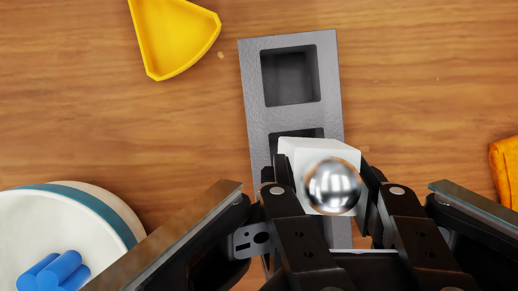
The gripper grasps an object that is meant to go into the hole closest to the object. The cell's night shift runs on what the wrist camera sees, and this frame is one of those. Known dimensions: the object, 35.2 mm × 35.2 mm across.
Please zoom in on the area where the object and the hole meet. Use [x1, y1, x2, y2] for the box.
[230, 100, 400, 270]
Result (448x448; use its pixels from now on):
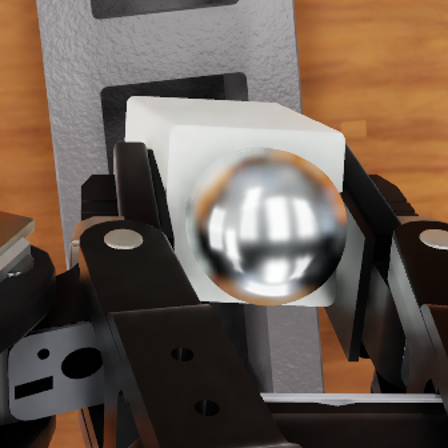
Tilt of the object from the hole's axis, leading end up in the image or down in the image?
down
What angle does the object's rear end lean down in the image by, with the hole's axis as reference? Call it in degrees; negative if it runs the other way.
-5
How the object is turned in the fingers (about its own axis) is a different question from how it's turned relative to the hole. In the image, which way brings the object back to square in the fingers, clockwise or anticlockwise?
anticlockwise
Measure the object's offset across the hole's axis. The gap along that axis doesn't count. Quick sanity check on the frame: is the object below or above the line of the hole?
Below
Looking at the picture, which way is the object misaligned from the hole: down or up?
Down
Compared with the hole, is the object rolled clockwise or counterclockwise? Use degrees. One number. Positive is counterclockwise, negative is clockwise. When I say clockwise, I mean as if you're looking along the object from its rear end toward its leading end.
-9
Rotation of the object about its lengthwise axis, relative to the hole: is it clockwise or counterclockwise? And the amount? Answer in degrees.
clockwise, 9 degrees
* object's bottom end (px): (200, 176)
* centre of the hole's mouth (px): (179, 151)
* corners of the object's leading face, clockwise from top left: (127, 95), (281, 103), (272, 256), (119, 249)
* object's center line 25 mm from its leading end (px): (217, 189)
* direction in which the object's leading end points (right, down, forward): [-0.01, -0.05, 1.00]
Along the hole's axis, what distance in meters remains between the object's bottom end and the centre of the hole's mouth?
Hard to tell when looking along the axis: roughly 0.0010 to 0.0260 m. A side view would help.
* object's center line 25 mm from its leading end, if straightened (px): (219, 199)
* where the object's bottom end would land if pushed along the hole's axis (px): (189, 162)
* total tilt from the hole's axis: 5 degrees
